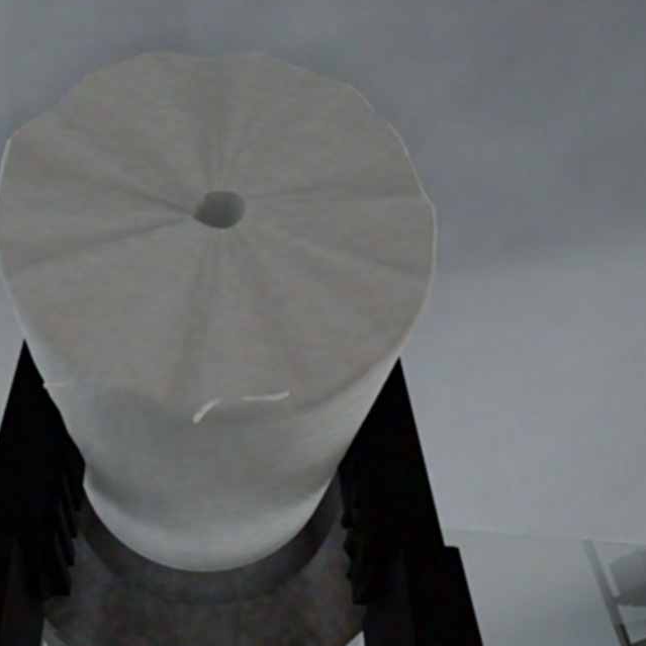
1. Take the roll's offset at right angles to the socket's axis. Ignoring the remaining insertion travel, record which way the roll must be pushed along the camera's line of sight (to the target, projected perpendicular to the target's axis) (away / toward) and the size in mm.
Toward, 2.3 mm
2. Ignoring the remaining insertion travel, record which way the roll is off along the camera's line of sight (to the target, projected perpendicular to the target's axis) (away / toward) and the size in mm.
Away, 2.3 mm
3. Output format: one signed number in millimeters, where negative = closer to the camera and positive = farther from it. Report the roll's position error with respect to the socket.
2.3
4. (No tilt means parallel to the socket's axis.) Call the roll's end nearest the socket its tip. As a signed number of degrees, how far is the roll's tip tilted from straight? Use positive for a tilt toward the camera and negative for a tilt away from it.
-9.0°
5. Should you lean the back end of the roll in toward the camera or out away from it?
away
